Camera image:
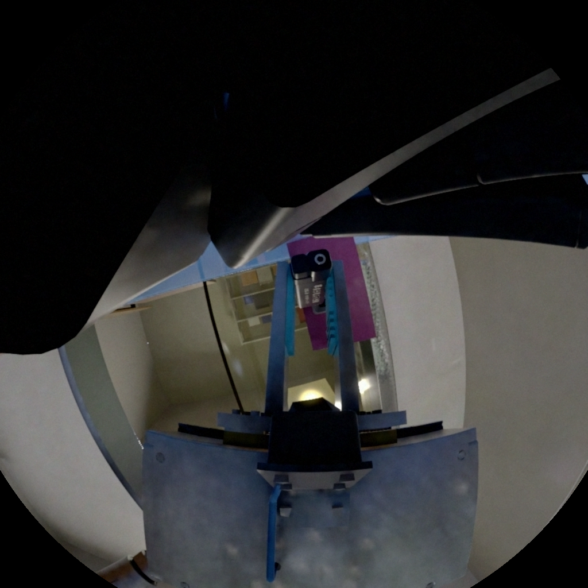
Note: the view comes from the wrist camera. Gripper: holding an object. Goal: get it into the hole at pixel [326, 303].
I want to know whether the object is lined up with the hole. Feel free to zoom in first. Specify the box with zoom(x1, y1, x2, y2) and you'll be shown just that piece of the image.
zoom(250, 280, 350, 380)
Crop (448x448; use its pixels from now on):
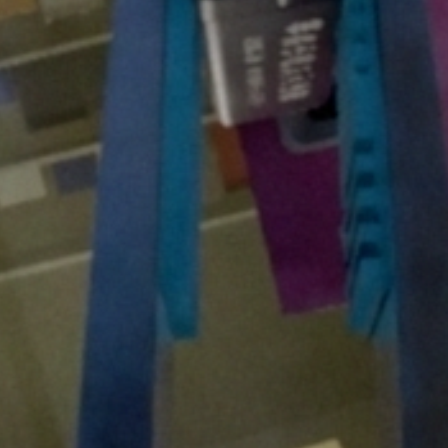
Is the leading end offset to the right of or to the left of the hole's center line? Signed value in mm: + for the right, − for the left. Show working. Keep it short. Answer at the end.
Leading end at [268, 86], hole at [344, 102]
Gap along the axis ≈ 4.8 mm
Pushed straight in, it lands at [272, 83]
Its miss has a component of 72.0 px to the left
Scale that way ≈ 5.51 px/mm
Offset = 72.0 / 5.51 = 13.1 mm
Final answer: -13.1
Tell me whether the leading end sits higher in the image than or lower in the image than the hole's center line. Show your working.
Leading end at [268, 86], hole at [344, 102]
Gap along the axis ≈ 4.8 mm
Pushed straight in, it lands at [272, 83]
Its miss has a component of 16.7 px toward the top of the picture
Scale that way ≈ 5.53 px/mm
Offset = 16.7 / 5.53 = 3.0 mm
Final answer: higher
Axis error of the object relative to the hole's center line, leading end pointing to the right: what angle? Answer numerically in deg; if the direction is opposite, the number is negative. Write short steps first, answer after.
Leading end at [268, 86]
30 mm back along its center line: [269, 39]
If it were straight, that would be at [243, 110]
The difference has a component of 23.5 px to the right
At about 6.66 px/mm, that's 23.5 / 6.66 = 3.5 mm
Its rear end leans asin(3.5 / 30) = 7° that way, so its leading end points to the left
Final answer: -7
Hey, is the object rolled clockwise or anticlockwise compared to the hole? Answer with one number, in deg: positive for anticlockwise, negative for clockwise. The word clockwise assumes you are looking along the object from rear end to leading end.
-1
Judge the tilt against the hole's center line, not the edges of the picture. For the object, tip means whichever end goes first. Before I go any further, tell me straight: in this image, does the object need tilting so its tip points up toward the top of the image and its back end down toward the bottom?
Yes
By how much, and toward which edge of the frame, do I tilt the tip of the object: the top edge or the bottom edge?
20° toward the top edge
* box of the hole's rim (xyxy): [279, 55, 409, 147]
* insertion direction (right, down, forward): [0.19, -0.09, 0.98]
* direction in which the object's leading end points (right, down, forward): [0.06, 0.26, 0.96]
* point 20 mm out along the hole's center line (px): [337, 118]
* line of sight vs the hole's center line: 8 degrees
